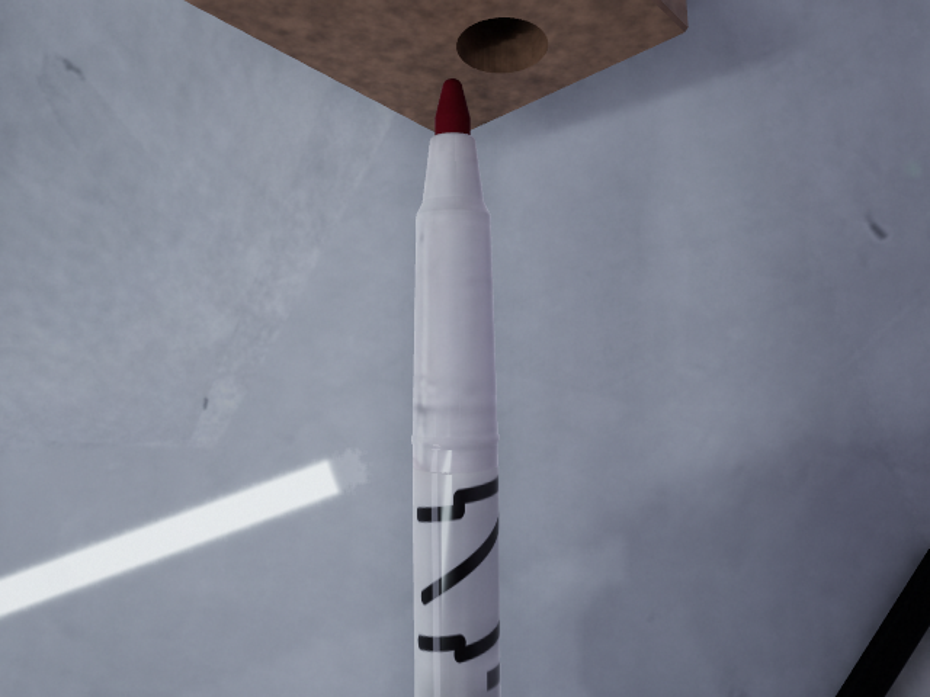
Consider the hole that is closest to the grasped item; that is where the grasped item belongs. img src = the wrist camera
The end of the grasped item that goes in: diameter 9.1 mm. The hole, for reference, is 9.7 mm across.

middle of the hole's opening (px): (502, 46)
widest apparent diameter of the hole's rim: 92 px
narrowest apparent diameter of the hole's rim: 56 px
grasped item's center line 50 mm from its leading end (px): (456, 544)
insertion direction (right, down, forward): [0.00, -0.97, 0.23]
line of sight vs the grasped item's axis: 71°
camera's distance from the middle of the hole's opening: 8.8 cm
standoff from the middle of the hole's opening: 0.3 cm

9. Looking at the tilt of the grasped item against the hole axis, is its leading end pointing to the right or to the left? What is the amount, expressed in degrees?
0°

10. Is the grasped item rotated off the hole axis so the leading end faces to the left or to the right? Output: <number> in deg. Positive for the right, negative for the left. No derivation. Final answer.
0

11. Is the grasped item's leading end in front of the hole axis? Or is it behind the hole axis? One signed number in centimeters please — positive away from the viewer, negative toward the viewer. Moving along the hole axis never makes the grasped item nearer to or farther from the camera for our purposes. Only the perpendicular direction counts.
+0.2

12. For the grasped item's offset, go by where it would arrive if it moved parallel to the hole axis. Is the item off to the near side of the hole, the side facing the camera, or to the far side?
far

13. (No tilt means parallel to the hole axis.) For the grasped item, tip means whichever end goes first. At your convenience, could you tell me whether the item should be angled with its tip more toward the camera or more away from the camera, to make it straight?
Away
